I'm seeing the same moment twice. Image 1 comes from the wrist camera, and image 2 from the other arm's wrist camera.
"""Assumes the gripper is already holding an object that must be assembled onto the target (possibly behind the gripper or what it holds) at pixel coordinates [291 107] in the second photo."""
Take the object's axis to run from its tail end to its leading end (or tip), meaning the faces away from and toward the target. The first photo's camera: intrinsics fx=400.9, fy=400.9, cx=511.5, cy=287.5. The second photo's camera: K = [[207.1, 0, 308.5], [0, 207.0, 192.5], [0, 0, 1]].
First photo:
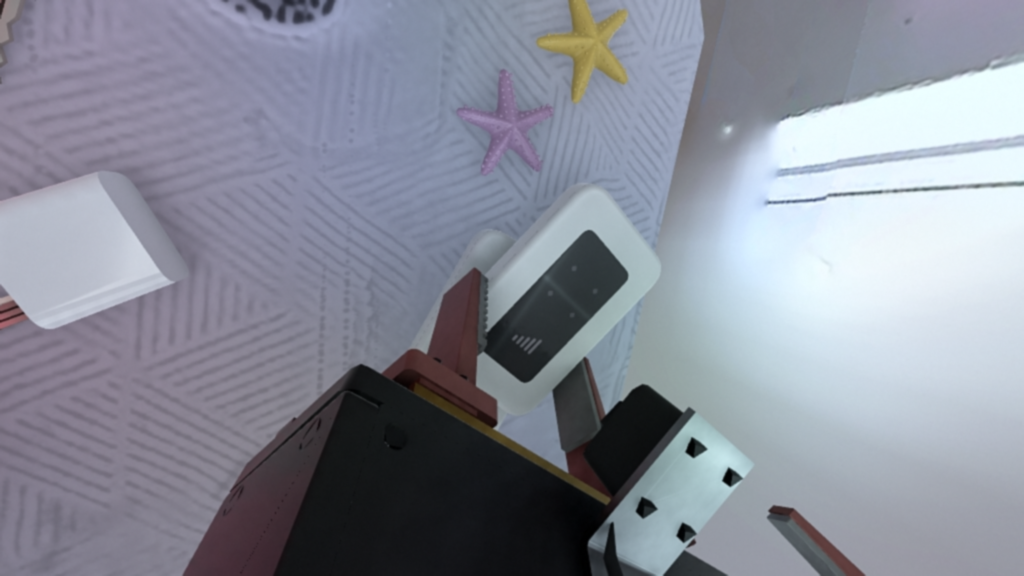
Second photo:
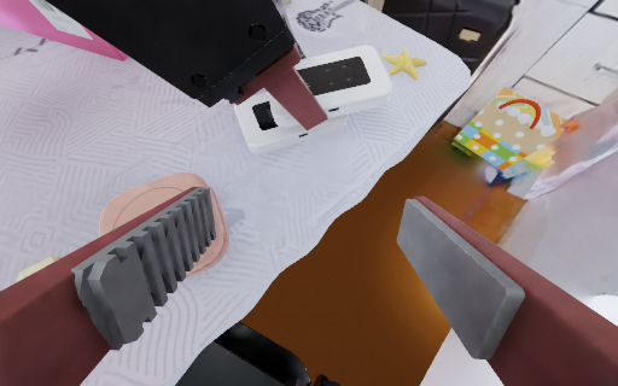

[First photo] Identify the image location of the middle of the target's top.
(489, 343)
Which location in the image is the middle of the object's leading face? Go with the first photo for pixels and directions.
(543, 298)
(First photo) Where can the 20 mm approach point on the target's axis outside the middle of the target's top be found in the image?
(503, 358)
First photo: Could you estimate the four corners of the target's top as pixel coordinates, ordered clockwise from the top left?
(490, 223), (583, 283), (488, 449), (382, 411)
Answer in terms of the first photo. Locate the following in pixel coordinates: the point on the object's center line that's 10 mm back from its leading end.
(552, 306)
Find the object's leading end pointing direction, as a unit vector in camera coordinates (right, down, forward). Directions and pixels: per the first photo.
[-0.30, -0.30, 0.91]
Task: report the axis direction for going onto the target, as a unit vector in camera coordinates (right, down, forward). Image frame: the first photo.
[-0.36, -0.19, 0.91]
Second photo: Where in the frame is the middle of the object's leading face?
(326, 92)
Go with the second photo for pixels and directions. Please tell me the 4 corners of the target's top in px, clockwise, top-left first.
(231, 100), (325, 74), (352, 115), (249, 148)
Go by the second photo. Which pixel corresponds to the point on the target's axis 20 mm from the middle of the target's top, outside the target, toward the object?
(289, 88)
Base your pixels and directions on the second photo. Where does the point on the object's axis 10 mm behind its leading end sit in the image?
(325, 82)
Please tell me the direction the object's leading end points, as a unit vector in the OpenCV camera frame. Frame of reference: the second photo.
[0.10, 0.36, 0.93]
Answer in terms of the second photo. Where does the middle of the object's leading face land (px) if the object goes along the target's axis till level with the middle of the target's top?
(324, 103)
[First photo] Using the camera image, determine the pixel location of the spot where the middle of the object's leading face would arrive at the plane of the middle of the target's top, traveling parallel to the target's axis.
(532, 292)
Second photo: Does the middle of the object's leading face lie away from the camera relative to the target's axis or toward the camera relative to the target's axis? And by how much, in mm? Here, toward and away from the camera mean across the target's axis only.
6.1 mm away
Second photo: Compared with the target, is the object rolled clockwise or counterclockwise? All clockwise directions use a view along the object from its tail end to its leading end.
Clockwise
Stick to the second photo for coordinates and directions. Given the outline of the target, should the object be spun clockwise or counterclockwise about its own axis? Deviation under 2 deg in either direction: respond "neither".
Counterclockwise
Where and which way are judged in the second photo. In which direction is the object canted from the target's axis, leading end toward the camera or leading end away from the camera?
Away
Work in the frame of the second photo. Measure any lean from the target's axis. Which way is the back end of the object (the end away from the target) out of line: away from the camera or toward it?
Toward it
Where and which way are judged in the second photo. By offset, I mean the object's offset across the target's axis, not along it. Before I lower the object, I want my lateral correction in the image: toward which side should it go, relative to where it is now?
The left.
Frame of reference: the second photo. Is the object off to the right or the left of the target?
It's off to the right.
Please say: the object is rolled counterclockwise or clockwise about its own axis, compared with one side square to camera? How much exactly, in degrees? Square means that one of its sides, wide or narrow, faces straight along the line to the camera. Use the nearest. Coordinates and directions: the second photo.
11 deg counterclockwise
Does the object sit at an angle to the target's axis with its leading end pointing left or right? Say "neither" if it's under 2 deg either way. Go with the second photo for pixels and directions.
Right
